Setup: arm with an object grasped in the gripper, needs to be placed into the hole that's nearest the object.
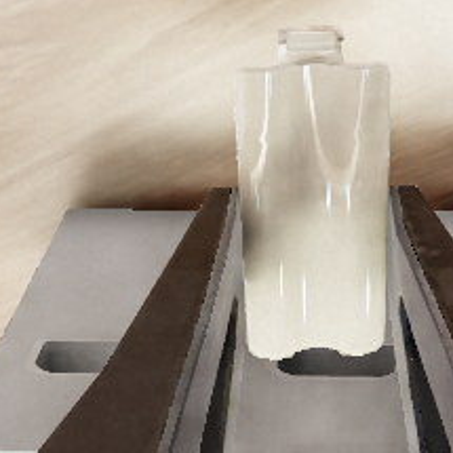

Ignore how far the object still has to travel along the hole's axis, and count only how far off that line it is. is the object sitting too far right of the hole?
no

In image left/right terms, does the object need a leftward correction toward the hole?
No

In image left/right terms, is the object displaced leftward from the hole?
Yes

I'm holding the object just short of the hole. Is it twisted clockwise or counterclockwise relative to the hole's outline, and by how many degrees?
Counterclockwise, 4 degrees.

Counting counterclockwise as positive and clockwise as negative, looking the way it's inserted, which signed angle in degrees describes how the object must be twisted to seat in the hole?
-4°

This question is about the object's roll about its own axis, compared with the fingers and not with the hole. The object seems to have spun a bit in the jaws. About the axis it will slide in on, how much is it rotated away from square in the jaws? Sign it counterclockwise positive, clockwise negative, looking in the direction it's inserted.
3°

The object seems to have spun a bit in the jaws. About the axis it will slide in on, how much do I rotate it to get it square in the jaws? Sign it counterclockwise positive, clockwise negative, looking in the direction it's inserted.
-3°

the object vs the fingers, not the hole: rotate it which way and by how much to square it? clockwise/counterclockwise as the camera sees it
clockwise, 3°

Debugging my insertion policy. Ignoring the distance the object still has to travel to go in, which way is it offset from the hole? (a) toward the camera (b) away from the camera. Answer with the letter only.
a

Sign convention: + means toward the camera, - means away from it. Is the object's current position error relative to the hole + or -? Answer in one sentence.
The error is +.
